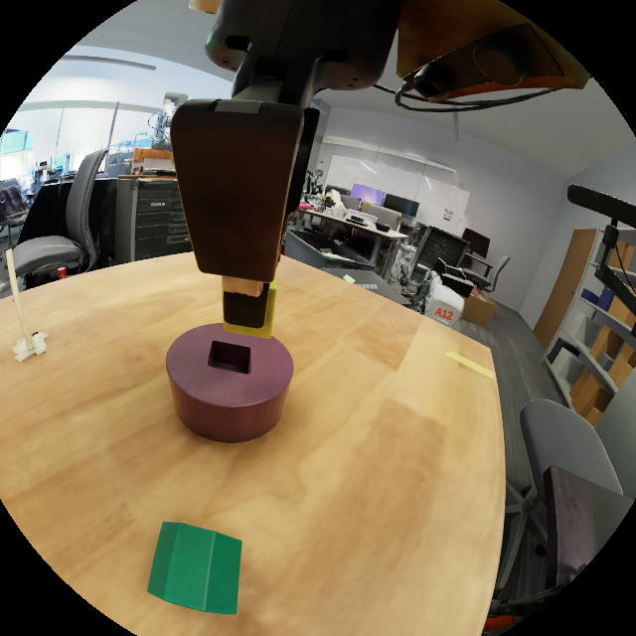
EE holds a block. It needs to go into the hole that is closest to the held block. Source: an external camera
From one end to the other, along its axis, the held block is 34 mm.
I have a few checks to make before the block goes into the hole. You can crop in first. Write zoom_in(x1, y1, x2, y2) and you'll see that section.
zoom_in(170, 250, 320, 400)
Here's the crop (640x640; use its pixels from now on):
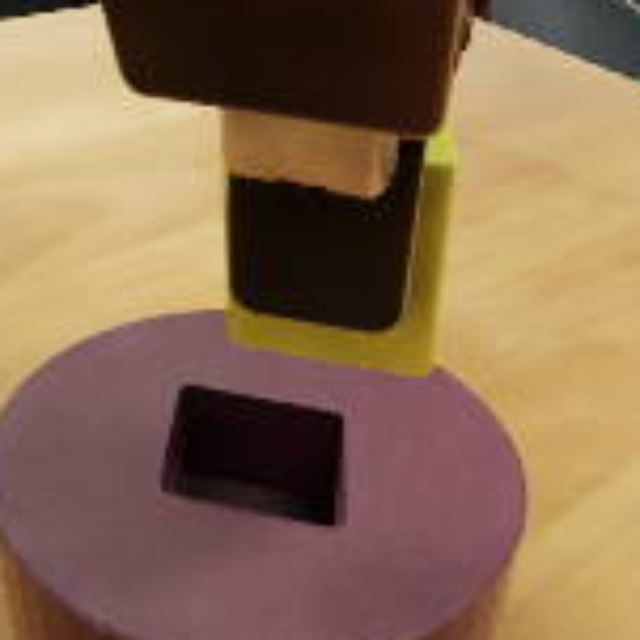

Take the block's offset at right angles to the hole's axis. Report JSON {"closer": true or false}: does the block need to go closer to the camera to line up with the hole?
{"closer": false}

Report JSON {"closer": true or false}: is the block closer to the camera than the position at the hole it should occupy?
{"closer": true}

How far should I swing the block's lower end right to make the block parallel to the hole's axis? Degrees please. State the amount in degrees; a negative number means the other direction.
-3.4

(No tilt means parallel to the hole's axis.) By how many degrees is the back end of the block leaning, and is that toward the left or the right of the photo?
3.4°, toward the left.

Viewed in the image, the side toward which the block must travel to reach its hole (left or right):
Left

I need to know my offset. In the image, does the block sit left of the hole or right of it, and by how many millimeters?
Right of it, 9.8 mm

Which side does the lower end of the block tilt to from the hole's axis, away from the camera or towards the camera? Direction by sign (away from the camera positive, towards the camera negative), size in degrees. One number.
+10.1

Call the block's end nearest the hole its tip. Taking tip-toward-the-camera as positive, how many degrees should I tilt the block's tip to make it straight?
10.1 degrees

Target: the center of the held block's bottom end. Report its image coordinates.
(332, 296)

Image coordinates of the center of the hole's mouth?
(256, 451)

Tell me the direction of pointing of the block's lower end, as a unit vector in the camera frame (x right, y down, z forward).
[-0.21, 0.77, 0.61]

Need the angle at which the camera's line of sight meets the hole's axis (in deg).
51.4

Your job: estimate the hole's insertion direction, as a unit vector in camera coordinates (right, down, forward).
[-0.23, 0.86, 0.45]

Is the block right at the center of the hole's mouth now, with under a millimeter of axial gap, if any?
no

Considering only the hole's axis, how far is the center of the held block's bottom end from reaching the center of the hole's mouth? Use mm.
34.8 mm

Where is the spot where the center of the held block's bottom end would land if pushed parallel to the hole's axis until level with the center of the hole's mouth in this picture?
(313, 481)
